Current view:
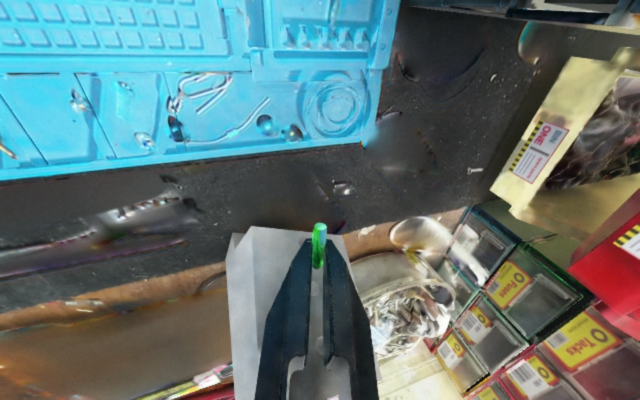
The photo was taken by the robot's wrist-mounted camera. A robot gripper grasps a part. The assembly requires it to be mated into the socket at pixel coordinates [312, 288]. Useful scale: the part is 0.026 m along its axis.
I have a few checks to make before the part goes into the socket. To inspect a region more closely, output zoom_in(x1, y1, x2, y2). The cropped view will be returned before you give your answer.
zoom_in(250, 190, 390, 330)
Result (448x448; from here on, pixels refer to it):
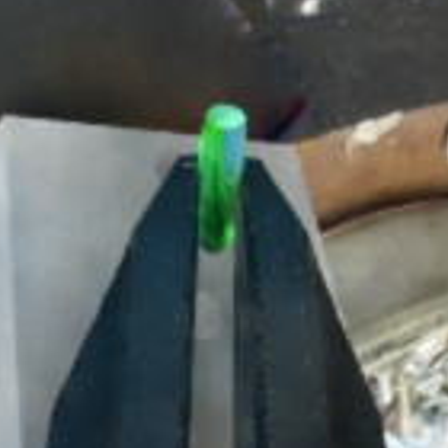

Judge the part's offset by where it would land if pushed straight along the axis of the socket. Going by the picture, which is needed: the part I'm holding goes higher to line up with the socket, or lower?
lower

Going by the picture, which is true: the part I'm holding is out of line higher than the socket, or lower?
higher

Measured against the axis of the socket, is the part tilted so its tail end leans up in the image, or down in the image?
up

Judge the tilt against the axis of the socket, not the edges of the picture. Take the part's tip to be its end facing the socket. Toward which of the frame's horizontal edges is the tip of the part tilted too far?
Toward the bottom edge

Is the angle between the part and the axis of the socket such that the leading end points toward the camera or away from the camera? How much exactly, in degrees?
away, 8 deg

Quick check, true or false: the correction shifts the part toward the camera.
False

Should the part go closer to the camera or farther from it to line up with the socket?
Farther
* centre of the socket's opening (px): (200, 314)
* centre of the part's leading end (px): (213, 243)
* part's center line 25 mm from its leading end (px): (228, 123)
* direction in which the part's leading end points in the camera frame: [-0.10, 0.85, 0.52]
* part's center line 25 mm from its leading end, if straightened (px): (301, 176)
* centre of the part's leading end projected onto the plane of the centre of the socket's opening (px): (142, 297)
